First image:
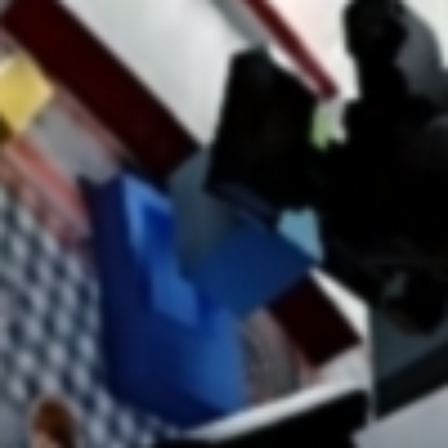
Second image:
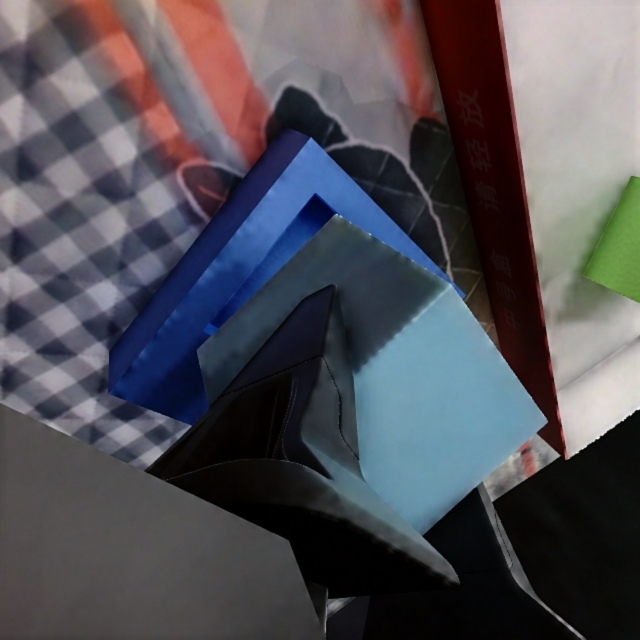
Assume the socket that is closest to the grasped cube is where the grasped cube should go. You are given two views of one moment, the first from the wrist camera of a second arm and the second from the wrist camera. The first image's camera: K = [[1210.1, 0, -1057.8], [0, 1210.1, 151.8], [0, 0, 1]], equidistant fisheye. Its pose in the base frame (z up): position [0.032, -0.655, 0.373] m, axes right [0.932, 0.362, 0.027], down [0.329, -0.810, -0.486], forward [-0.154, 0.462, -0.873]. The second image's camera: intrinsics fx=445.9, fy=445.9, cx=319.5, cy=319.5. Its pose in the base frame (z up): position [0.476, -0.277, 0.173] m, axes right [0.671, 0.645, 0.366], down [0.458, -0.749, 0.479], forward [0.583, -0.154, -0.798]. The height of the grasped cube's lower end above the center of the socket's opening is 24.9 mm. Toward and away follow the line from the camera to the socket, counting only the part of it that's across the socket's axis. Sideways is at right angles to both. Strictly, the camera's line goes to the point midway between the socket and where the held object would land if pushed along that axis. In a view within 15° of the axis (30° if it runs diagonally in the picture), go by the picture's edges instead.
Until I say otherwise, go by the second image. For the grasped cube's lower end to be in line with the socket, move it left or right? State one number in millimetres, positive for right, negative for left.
5.1
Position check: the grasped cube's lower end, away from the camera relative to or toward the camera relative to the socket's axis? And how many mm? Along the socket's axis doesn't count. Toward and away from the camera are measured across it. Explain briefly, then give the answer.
The second image: leading end at [322, 336], socket at [317, 306]
The first image: leading end at [206, 249], socket at [179, 269]
Let g be the gap along the axis, d the offset away from the second image's camera, and s the offset to the right in the second image
s ≈ -5.1 mm
In the second image it looks 9.3 mm out along the axis: 0.58 g + 0.81 d + 0.02 s = 9.3
In the first image it looks 18.3 mm out along the axis: 0.88 g + 0.31 d + 0.35 s = 18.3
Solving: g = 25.1 mm, d = -6.3 mm
=> toward, 6.3 mm
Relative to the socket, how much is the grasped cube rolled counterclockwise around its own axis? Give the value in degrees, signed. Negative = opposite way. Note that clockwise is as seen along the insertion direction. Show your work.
Across its leading end, its midline runs from [260, 396] to [386, 274]
Matched to the socket, that would run from [268, 401] to [380, 267]
So it's rolled about 7° clockwise
=> -7
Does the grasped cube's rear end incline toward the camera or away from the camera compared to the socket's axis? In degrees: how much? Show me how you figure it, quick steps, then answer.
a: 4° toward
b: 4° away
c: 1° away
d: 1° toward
Leading end at [322, 336]
50 mm back along its center line: [392, 428]
If it were straight, that would be at [395, 436]
The difference has a component of 8.3 px toward the camera
At about 2.45 px/mm, that's 8.3 / 2.45 = 3.4 mm
Its rear end leans asin(3.4 / 50) = 4° that way, so its leading end points away from the camera
=> a
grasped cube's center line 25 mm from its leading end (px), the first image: [238, 224]
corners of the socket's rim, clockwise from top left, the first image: [138, 197], [201, 234], [217, 341], [154, 307]
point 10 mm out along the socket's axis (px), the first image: [192, 260]
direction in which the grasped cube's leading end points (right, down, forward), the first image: [0.02, 0.53, 0.85]
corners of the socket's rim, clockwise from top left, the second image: [315, 192], [415, 284], [318, 393], [202, 331]
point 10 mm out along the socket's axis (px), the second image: [326, 318]
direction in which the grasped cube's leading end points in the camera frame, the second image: [-0.34, -0.43, 0.84]
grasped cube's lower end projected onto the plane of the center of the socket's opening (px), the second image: [299, 303]
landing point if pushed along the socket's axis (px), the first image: [173, 270]
